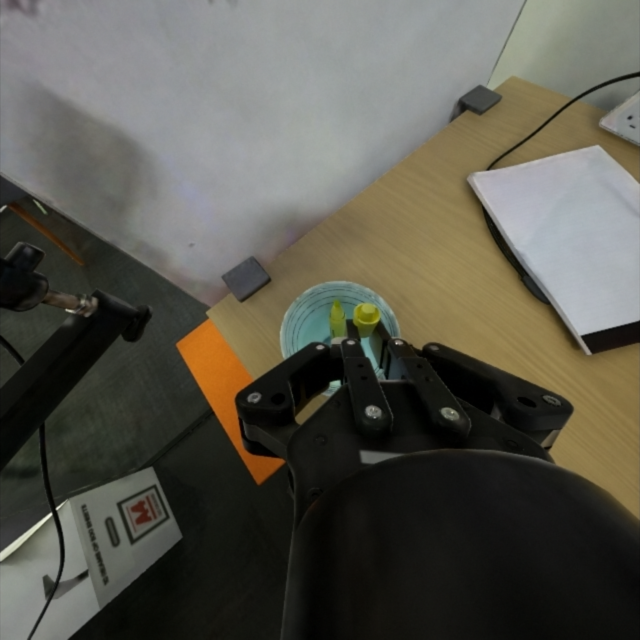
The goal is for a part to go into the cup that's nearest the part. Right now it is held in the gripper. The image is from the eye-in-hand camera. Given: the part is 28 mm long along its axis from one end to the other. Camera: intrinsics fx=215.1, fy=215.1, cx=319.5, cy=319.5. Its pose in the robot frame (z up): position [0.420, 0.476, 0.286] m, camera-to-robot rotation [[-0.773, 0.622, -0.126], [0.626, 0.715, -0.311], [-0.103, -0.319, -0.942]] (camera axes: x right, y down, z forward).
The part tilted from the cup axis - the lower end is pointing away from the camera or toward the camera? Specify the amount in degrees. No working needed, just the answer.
Toward, 16.3°
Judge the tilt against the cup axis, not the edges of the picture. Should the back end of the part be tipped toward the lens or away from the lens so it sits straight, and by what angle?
Toward the lens, 16.3°
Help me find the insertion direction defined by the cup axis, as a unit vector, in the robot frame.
[0.00, 0.00, -1.00]
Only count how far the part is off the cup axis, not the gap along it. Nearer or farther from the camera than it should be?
farther
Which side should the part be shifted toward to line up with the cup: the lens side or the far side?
the lens side
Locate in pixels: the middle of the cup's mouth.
(338, 334)
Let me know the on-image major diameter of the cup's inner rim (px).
114 px
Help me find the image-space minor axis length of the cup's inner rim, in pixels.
109 px
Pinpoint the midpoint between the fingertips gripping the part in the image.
(361, 329)
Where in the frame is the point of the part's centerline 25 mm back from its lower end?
(367, 310)
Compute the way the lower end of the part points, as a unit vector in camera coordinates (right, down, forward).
[0.01, 0.56, 0.83]
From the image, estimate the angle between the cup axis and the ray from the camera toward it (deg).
14.9°
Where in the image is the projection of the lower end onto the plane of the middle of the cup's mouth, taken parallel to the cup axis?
(362, 331)
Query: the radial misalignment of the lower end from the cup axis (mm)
19.1 mm
